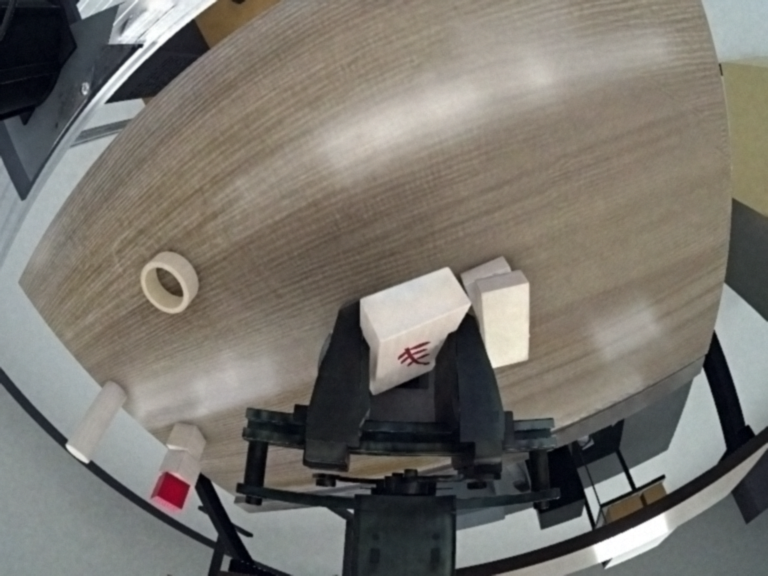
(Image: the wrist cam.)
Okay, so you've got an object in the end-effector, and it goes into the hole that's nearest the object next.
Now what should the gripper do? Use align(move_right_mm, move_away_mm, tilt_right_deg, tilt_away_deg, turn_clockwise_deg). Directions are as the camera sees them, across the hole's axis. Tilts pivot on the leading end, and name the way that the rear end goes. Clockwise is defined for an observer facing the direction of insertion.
align(-2.0, 0.3, 0, 1, 28)
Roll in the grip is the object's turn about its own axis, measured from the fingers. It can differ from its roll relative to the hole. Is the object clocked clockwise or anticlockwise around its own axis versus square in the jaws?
anticlockwise
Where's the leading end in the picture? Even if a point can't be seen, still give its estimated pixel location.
[396, 368]
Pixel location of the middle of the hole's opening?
[392, 368]
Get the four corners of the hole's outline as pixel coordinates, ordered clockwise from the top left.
[356, 346], [428, 351], [428, 389], [353, 385]
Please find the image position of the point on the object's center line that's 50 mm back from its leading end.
[412, 317]
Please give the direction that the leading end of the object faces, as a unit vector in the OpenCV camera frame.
[-0.06, 0.52, 0.85]
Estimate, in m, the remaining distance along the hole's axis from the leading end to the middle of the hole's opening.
0.0017 m
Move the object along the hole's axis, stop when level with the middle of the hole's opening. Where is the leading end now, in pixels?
[396, 369]
